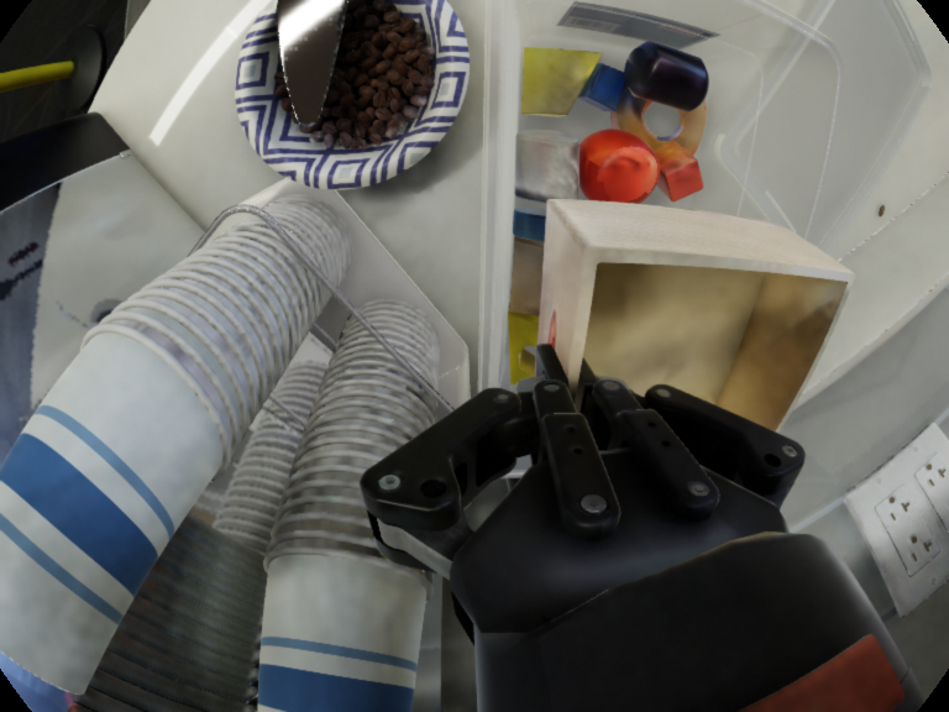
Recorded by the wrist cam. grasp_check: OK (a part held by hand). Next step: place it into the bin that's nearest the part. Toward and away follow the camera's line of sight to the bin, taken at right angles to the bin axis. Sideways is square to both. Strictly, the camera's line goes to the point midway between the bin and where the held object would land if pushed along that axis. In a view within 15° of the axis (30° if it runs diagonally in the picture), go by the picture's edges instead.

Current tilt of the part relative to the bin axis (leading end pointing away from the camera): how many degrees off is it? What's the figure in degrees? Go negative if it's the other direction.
0
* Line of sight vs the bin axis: 39°
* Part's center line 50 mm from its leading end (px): [696, 384]
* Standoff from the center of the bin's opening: 8.4 mm
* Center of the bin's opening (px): [668, 286]
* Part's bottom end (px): [656, 325]
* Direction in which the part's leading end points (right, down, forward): [-0.02, -0.60, 0.80]
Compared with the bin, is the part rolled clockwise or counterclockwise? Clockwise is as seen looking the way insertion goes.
Counterclockwise
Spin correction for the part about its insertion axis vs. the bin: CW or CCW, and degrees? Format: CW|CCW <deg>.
CW 2
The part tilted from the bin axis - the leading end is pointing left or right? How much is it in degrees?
Left, 1°
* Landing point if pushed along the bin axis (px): [650, 316]
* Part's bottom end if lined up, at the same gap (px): [674, 294]
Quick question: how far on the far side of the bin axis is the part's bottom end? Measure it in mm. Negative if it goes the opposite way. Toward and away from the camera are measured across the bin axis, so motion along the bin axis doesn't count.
8.5
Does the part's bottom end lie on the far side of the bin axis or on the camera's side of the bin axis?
Far side
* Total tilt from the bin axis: 1°
